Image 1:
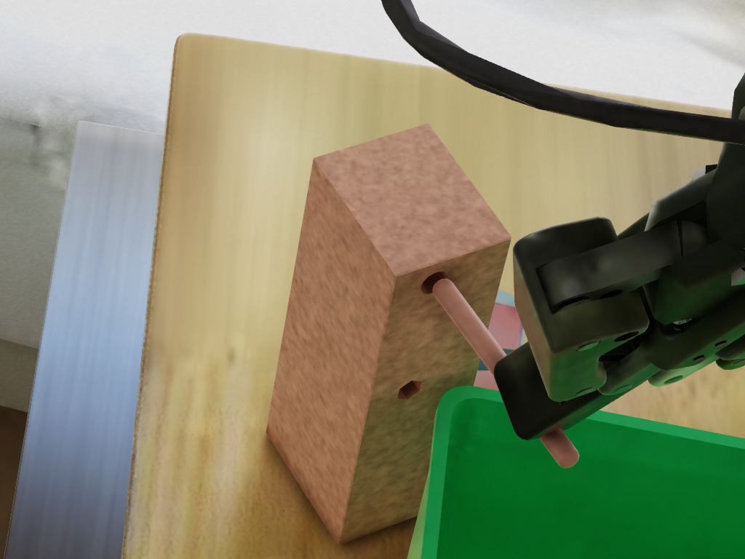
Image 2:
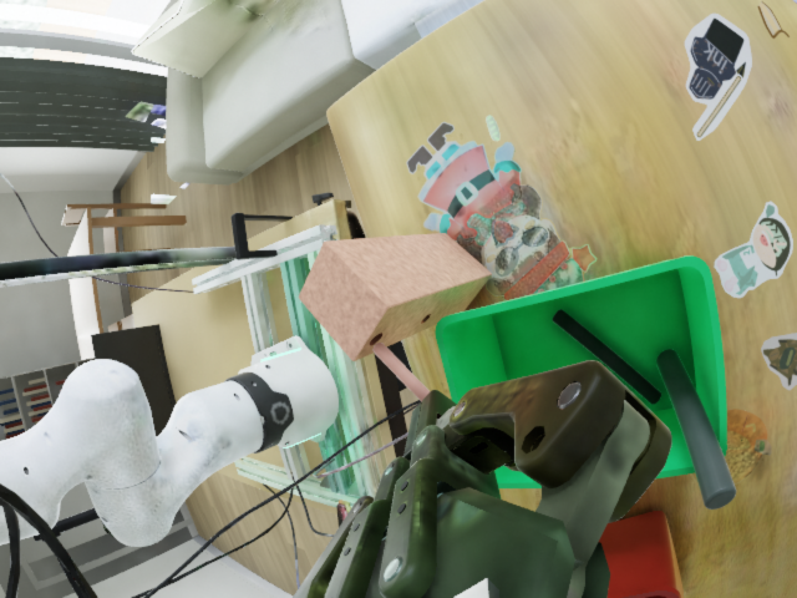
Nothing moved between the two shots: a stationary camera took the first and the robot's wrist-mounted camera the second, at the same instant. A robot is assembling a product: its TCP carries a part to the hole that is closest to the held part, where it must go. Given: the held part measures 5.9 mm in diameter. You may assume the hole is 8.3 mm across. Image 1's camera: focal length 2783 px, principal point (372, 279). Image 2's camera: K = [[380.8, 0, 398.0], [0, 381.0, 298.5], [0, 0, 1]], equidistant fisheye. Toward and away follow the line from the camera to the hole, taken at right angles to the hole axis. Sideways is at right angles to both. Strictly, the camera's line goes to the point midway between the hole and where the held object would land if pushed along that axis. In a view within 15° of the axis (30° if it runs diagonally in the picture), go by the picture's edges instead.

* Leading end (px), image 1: (439, 283)
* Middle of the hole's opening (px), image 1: (434, 282)
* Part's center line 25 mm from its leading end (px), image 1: (488, 350)
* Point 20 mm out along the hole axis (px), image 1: (471, 335)
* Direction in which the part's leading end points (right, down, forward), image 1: [-0.50, -0.69, 0.52]
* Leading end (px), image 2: (375, 345)
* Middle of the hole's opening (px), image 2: (376, 339)
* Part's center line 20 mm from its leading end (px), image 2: (405, 375)
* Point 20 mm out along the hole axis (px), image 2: (404, 369)
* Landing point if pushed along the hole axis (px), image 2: (372, 341)
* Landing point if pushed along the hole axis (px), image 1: (434, 276)
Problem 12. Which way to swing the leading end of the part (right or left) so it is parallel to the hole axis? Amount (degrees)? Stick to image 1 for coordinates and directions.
1.1° right
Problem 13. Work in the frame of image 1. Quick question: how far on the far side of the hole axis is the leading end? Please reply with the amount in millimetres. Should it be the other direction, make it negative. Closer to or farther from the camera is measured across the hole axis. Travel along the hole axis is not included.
-2.4
